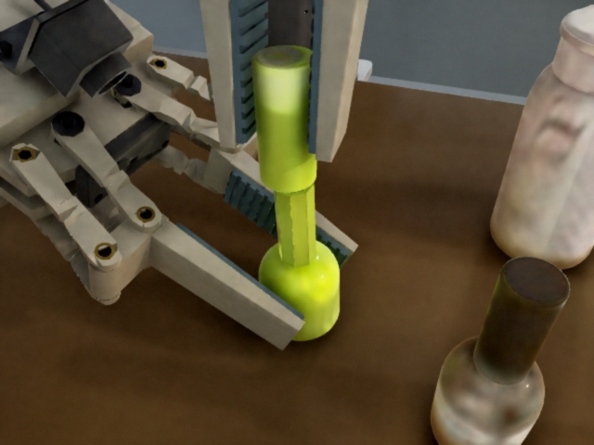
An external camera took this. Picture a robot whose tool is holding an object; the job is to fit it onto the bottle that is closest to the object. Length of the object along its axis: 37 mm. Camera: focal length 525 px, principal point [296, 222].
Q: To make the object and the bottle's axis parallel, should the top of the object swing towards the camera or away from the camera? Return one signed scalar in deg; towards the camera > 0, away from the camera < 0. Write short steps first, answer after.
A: If it were straight, the object would be seen about 52° from end-on
It's seen about 55° from end-on
Its top leans 55 - 52 = 3° away from the camera, so its bottom points towards the camera
Final answer: 3
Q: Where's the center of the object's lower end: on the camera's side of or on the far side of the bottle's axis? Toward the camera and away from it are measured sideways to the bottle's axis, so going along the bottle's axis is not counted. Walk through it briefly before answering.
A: Bottom at [288, 177], bottle at [293, 182]
Gap along the axis ≈ 5.2 mm
Pushed straight on, it lands at [289, 190]
Its miss has a component of 8.0 px towards the camera
Scale that way ≈ 2.08 px/mm
Offset = 8.0 / 2.08 = 3.8 mm
Final answer: Camera's side
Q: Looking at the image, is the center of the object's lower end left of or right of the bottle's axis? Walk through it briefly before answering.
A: Bottom at [288, 177], bottle at [293, 182]
Gap along the axis ≈ 5.2 mm
Pushed straight on, it lands at [289, 190]
Its miss has a component of 4.7 px left
Scale that way ≈ 3.28 px/mm
Offset = 4.7 / 3.28 = 1.4 mm
Final answer: Left
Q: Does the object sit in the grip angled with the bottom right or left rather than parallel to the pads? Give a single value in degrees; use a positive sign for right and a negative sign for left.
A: 0
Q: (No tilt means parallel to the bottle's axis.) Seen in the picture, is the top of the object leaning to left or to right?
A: right
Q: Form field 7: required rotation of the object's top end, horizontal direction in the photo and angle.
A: Left, 2°
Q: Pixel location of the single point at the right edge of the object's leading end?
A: [316, 176]
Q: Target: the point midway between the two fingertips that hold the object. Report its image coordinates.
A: [285, 128]
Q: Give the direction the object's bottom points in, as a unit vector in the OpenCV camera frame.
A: [0.01, 0.77, 0.64]
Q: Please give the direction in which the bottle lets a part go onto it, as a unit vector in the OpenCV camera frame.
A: [0.04, 0.73, 0.69]
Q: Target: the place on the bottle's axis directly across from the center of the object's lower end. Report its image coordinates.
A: [292, 169]
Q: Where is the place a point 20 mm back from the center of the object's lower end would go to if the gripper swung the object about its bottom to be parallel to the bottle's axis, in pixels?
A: [284, 119]
